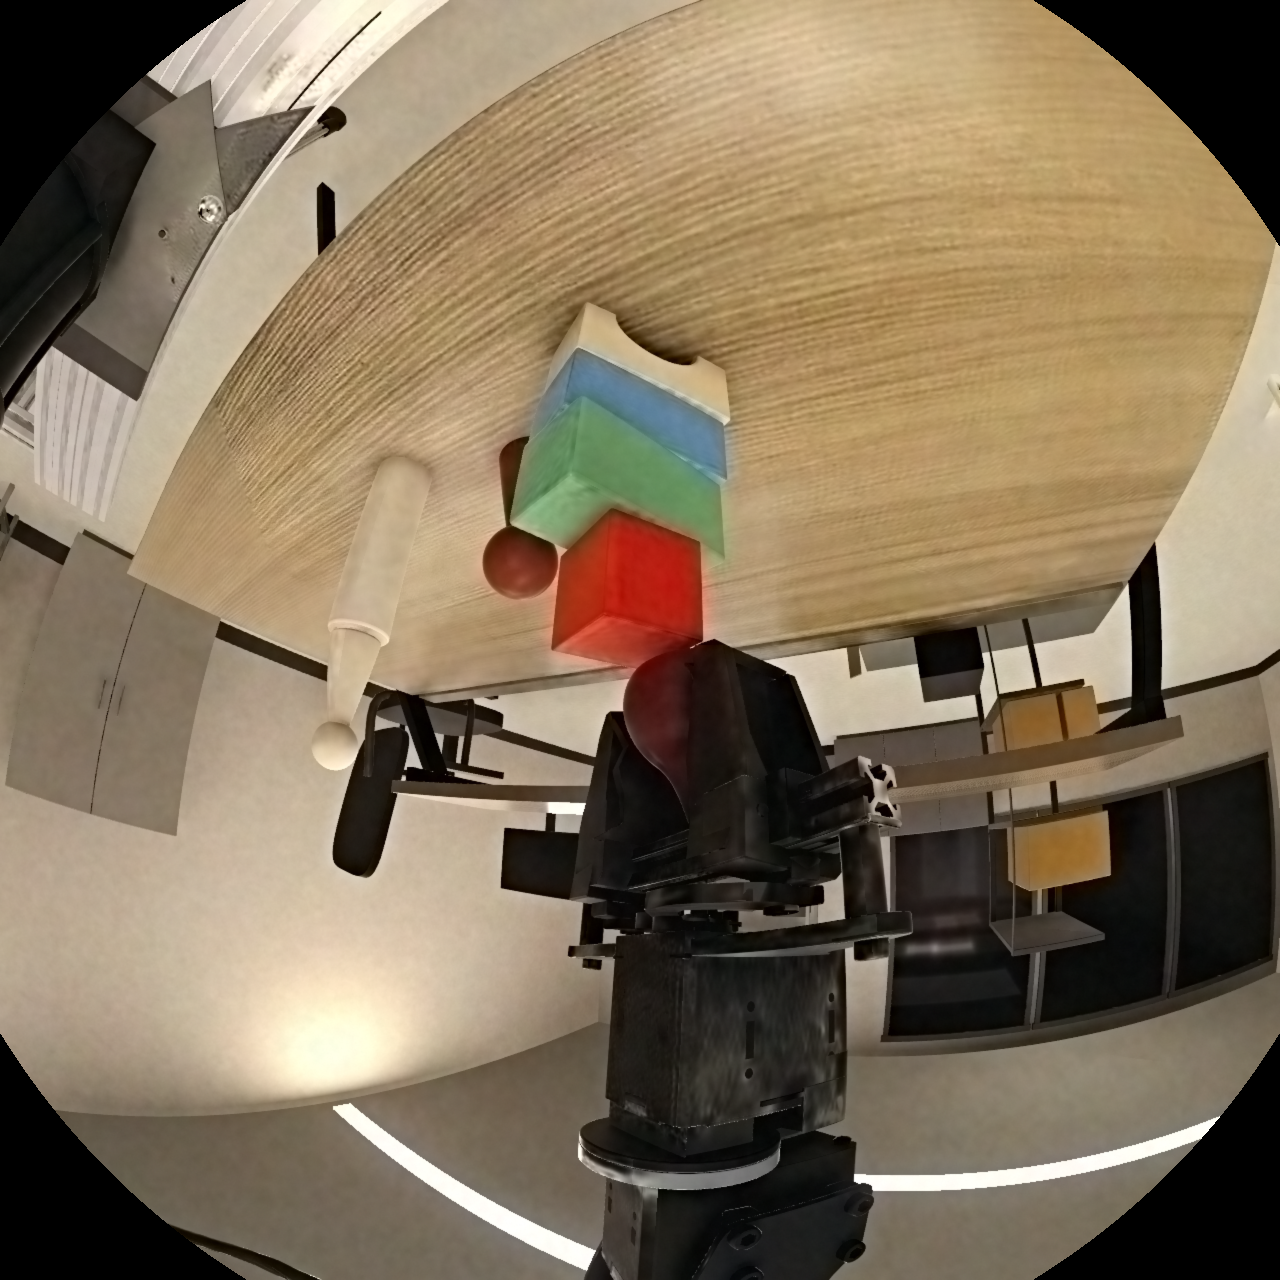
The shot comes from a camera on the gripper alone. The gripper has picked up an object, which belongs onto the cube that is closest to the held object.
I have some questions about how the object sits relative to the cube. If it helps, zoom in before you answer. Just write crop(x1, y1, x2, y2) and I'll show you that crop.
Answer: crop(390, 480, 830, 920)
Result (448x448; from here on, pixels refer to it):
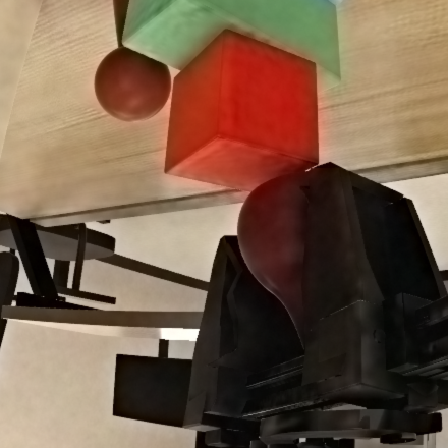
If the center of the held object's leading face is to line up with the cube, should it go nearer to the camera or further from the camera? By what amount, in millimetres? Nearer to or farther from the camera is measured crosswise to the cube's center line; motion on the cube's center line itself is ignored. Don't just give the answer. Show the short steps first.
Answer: Leading end at (298, 199), cube at (239, 170)
Gap along the axis ≈ 6.1 mm
Pushed straight on, it lands at (298, 177)
Its miss has a component of 5.3 px further from the camera
Scale that way ≈ 1.41 px/mm
Offset = 5.3 / 1.41 = 3.8 mm
So: Nearer, 3.8 mm
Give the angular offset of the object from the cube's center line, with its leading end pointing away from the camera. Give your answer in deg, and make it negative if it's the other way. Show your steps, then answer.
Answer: Leading end at (298, 199)
10 mm back along its center line: (304, 234)
If it were straight, that would be at (298, 237)
The difference has a component of 1.8 px nearer to the camera
At about 1.03 px/mm, that's 1.8 / 1.03 = 1.7 mm
Its rear end leans asin(1.7 / 10) = 10° that way, so its leading end points further from the camera
So: 10
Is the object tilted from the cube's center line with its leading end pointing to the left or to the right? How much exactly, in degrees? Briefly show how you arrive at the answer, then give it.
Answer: Leading end at (298, 199)
10 mm back along its center line: (304, 234)
If it were straight, that would be at (298, 237)
The difference has a component of 6.1 px to the right
At about 4.02 px/mm, that's 6.1 / 4.02 = 1.5 mm
Its rear end leans asin(1.5 / 10) = 9° that way, so its leading end points to the left
So: Left, 9°
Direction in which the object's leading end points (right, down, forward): [-0.11, -0.84, 0.53]
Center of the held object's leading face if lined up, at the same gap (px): (238, 193)
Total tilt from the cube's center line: 13°
